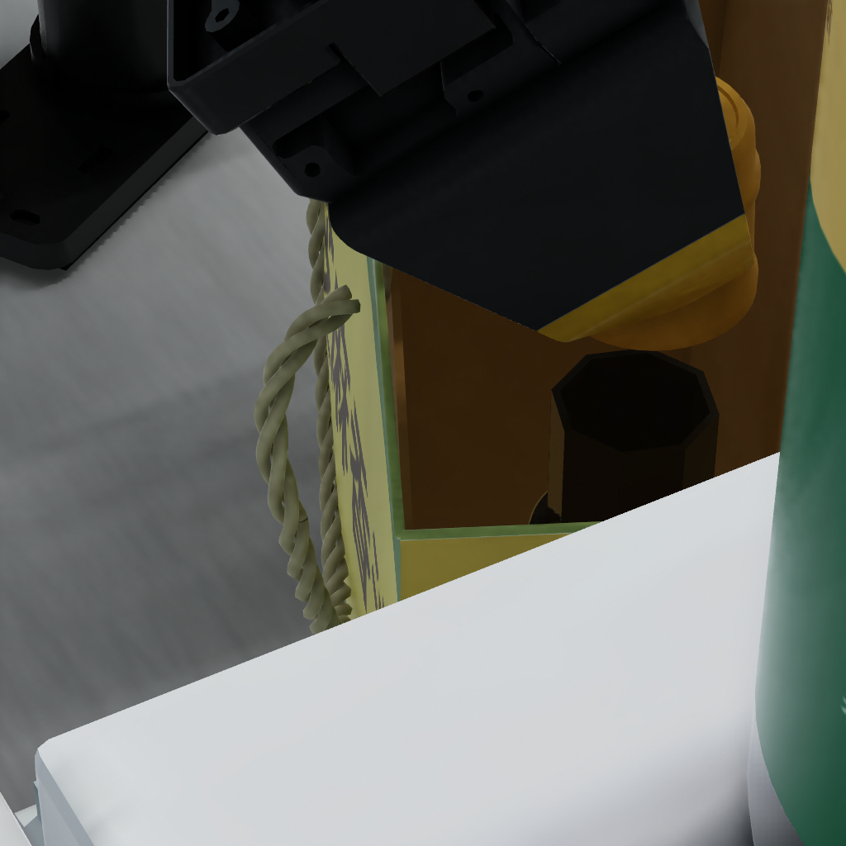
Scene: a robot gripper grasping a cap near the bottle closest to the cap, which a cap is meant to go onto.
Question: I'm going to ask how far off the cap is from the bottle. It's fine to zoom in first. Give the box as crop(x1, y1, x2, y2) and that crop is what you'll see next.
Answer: crop(460, 140, 820, 500)
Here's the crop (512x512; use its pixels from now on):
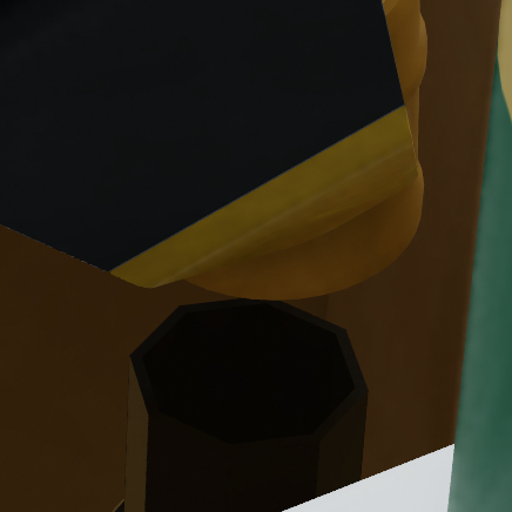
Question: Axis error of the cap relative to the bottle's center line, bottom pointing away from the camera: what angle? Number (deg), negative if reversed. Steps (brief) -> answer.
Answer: Bottom at (276, 204)
10 mm back along its center line: (275, 137)
If it were straight, that would be at (280, 137)
The difference has a component of 0.6 px nearer to the camera
At about 5.46 px/mm, that's 0.6 / 5.46 = 0.1 mm
Its tail end leans asin(0.1 / 10) = 1° that way, so its bottom points further from the camera
Answer: +1
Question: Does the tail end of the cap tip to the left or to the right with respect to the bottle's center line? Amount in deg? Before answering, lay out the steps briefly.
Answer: Bottom at (276, 204)
10 mm back along its center line: (275, 137)
If it were straight, that would be at (280, 137)
The difference has a component of 4.8 px to the left
At about 8.76 px/mm, that's 4.8 / 8.76 = 0.5 mm
Its tail end leans asin(0.5 / 10) = 3° that way, so its bottom points to the right
Answer: 3° left
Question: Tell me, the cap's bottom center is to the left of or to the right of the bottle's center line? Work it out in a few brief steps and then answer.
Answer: Bottom at (276, 204), bottle at (248, 372)
Gap along the axis ≈ 20.3 mm
Pushed straight on, it lands at (267, 335)
Its miss has a component of 16.8 px to the right
Scale that way ≈ 8.46 px/mm
Offset = 16.8 / 8.46 = 2.0 mm
Answer: Right
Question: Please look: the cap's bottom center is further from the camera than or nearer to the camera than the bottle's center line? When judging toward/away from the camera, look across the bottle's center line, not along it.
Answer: Further
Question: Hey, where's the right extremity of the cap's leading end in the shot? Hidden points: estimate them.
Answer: (422, 207)
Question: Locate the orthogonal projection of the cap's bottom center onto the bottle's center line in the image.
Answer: (256, 240)
